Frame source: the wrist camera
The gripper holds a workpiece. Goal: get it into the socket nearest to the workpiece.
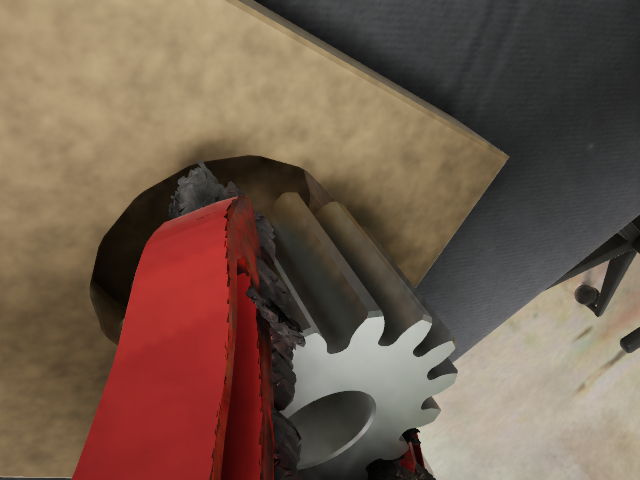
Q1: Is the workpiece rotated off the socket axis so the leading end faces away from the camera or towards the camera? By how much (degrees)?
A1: 4° towards
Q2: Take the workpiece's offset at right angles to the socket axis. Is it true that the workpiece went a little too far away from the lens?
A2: Yes
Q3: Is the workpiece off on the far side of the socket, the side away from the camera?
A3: Yes
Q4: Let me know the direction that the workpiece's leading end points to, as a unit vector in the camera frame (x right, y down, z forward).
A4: [-0.42, -0.60, 0.68]
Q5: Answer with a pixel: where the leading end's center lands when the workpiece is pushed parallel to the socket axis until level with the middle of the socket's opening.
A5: [241, 276]
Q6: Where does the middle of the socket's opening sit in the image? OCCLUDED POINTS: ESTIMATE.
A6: [227, 273]
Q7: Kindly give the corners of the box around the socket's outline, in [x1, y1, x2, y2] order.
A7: [89, 157, 343, 370]
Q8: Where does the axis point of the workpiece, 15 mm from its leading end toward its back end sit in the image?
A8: [292, 373]
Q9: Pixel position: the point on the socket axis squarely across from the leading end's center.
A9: [241, 299]
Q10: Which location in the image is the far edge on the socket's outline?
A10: [268, 349]
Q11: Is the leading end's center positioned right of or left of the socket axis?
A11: Right
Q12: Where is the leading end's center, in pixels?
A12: [256, 302]
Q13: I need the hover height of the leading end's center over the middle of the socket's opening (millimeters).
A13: 7.0
